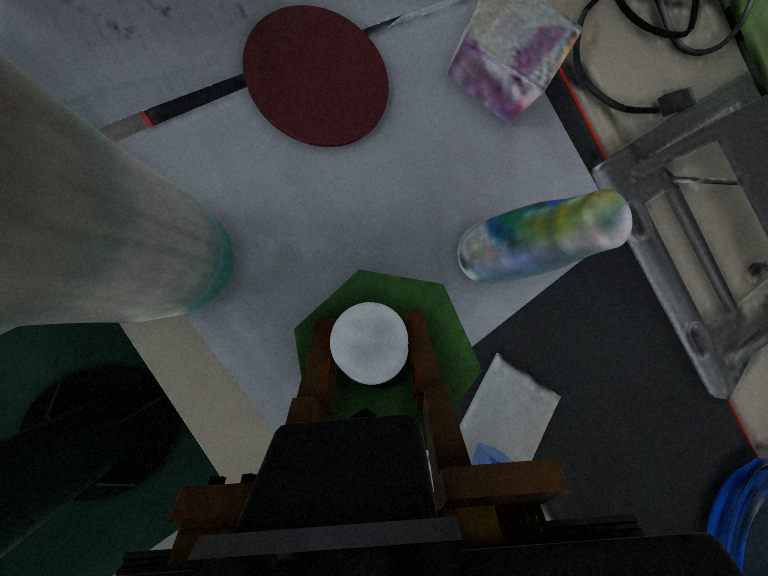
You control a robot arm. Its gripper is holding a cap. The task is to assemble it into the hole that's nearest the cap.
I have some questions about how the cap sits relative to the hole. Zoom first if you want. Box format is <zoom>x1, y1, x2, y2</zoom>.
<zoom>280, 280, 460, 460</zoom>
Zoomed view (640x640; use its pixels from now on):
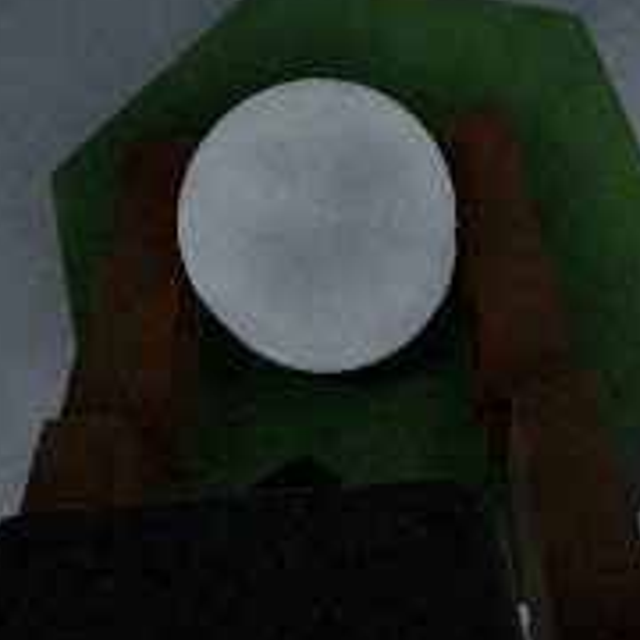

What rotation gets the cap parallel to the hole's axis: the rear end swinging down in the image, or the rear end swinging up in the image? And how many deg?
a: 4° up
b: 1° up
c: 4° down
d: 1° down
a

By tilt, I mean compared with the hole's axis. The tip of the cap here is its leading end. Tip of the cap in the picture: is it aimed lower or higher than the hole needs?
higher

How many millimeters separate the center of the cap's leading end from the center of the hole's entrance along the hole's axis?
Hard to tell from nearly end-on: probably 0 to 11 mm. A side view would help.
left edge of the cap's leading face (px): [200, 238]
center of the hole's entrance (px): [365, 243]
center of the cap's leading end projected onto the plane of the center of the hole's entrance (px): [334, 252]
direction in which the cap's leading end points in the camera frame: [0.05, 0.39, 0.92]
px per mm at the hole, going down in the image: 7.9
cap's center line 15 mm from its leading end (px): [315, 209]
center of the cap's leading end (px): [327, 236]

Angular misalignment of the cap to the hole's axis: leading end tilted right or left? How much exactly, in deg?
left, 1°
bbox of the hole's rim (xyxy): [231, 116, 502, 386]
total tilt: 4°
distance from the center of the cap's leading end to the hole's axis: 4.1 mm
